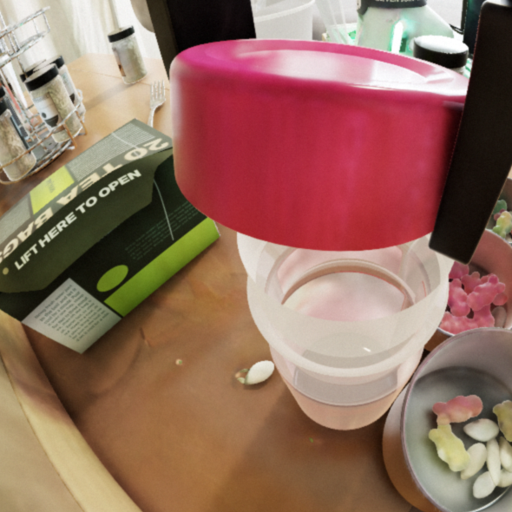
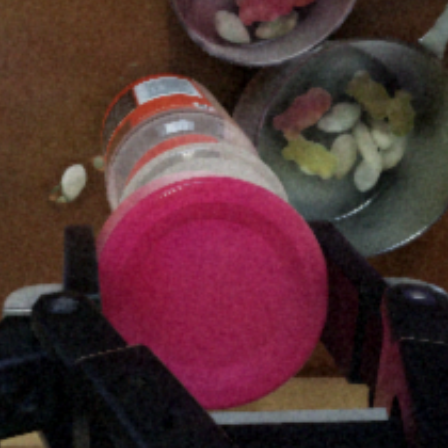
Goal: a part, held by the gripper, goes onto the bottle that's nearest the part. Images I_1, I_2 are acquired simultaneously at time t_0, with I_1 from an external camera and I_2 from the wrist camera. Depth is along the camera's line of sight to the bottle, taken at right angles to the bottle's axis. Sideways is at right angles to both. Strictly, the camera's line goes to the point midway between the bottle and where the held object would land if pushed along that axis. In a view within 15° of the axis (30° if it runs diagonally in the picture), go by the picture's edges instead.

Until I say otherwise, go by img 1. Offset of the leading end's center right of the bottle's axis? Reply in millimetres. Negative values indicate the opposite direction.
-5.2

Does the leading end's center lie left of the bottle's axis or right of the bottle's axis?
Left

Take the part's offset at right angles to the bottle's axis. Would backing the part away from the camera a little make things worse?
Yes

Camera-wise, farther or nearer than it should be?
Farther

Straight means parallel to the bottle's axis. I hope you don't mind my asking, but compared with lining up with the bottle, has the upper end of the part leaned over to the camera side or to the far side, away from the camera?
Far side

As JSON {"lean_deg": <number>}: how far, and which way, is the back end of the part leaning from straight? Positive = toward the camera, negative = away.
{"lean_deg": -13.3}
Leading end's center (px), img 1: x=318, y=160
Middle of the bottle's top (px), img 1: x=348, y=268
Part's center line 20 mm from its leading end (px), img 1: x=330, y=54
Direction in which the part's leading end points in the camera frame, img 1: [-0.08, 0.84, 0.53]
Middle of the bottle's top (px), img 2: x=204, y=232
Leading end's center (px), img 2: x=196, y=278
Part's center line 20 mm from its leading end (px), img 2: x=213, y=296
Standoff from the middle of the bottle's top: 29.5 mm
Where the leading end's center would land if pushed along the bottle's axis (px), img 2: x=180, y=229
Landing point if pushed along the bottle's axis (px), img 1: x=326, y=253
